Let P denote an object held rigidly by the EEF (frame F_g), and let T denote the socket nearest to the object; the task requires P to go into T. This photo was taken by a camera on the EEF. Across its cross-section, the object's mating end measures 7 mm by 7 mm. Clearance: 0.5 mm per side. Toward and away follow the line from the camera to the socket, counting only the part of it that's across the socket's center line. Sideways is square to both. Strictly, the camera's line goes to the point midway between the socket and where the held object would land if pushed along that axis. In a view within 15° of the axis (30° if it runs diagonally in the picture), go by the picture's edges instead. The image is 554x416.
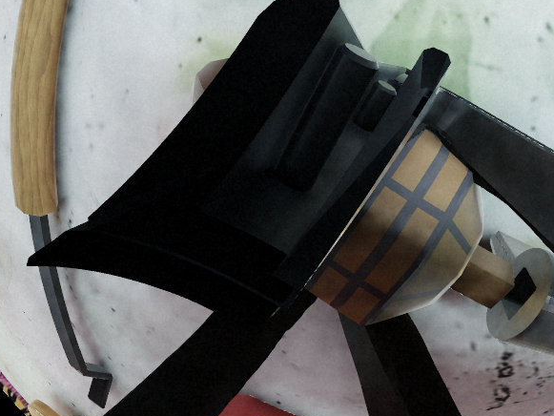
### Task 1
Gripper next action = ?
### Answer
Tilt the object's tail end 5 degrees down in the image and 6 degrees towards the camera, pivoting on its leading end. Roll it 9 degrees counterclockwise, as seen from its tail end. Move the object 2 mm towards the camera. Then push it straight in.
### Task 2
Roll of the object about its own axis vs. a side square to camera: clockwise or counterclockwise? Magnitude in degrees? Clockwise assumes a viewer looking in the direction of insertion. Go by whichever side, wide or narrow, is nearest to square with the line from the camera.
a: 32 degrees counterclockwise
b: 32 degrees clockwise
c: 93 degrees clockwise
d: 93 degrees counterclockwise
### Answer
b
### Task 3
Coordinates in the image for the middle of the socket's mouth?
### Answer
(517, 292)
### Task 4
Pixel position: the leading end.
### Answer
(502, 287)
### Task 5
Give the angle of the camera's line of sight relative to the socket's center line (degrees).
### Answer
59 degrees
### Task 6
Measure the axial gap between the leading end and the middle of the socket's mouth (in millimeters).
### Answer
2 mm
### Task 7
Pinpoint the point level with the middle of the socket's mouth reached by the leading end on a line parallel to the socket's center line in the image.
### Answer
(511, 290)
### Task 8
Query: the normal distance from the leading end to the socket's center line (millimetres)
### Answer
2 mm
